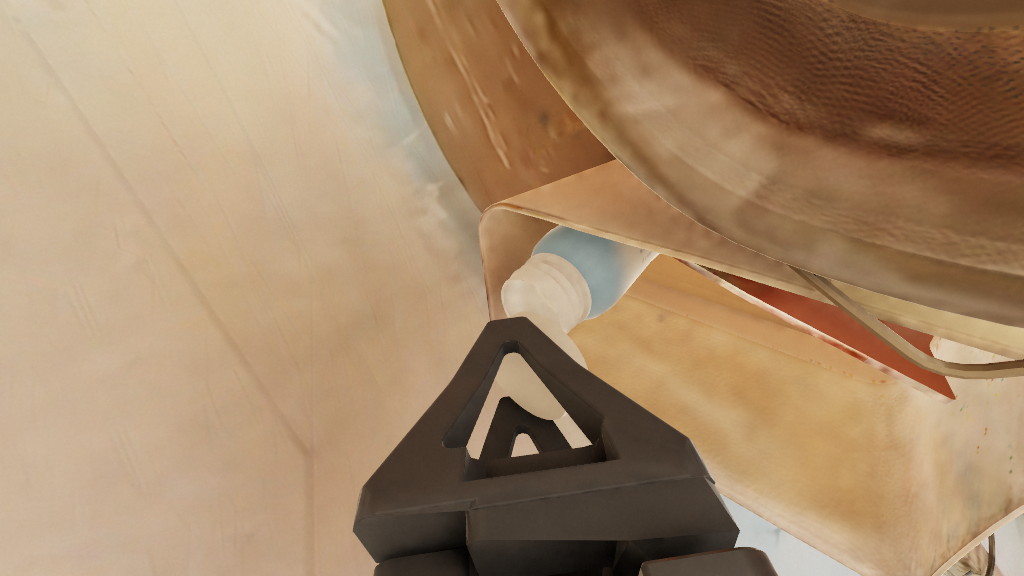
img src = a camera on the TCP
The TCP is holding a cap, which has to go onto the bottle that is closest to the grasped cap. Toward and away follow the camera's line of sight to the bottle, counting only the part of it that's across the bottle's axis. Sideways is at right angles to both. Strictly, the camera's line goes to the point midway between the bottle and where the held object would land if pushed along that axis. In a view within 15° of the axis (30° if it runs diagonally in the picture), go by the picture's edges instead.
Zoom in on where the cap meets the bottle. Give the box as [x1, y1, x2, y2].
[430, 200, 720, 490]
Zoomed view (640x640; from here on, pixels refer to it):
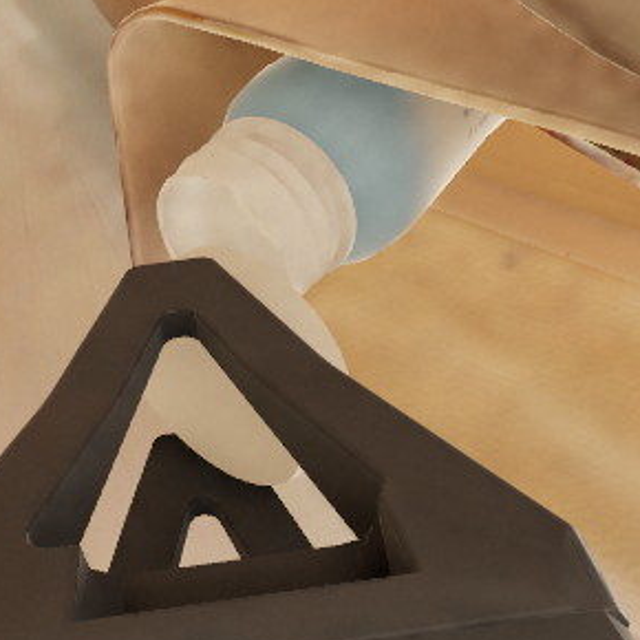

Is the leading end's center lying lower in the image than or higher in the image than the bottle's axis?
Lower

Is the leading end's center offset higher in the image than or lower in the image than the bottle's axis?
Lower

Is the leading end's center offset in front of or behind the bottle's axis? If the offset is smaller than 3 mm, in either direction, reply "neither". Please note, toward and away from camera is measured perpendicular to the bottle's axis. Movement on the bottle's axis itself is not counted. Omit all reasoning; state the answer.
In front

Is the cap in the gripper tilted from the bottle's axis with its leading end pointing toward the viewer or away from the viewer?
Toward

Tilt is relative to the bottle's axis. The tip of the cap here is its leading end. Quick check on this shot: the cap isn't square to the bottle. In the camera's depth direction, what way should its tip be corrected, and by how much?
Away from the camera, 2°
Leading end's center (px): [253, 343]
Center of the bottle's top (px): [219, 247]
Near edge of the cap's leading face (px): [307, 301]
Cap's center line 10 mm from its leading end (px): [217, 377]
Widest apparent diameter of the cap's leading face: 235 px
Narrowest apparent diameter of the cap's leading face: 123 px
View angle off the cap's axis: 58°
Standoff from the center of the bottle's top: 16.9 mm
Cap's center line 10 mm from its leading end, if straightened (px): [218, 377]
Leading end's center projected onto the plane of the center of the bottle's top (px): [306, 290]
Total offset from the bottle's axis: 20.8 mm
